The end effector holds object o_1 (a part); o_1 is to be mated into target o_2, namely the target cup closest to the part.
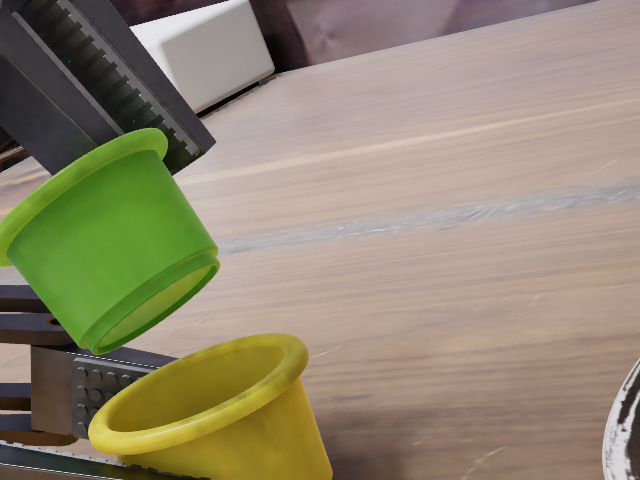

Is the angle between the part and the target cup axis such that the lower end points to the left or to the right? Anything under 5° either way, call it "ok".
right

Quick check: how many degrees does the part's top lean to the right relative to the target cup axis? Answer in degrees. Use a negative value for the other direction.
-12

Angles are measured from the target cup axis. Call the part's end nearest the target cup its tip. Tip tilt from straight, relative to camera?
23° toward the camera.

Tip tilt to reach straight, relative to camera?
23° away from the camera.
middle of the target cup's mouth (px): [195, 384]
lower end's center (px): [157, 309]
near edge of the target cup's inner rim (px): [206, 409]
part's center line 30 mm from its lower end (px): [84, 206]
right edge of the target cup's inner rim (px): [284, 345]
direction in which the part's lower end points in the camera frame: [0.59, 0.80, -0.14]
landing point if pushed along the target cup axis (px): [190, 384]
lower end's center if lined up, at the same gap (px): [162, 308]
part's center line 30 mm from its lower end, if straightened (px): [107, 192]
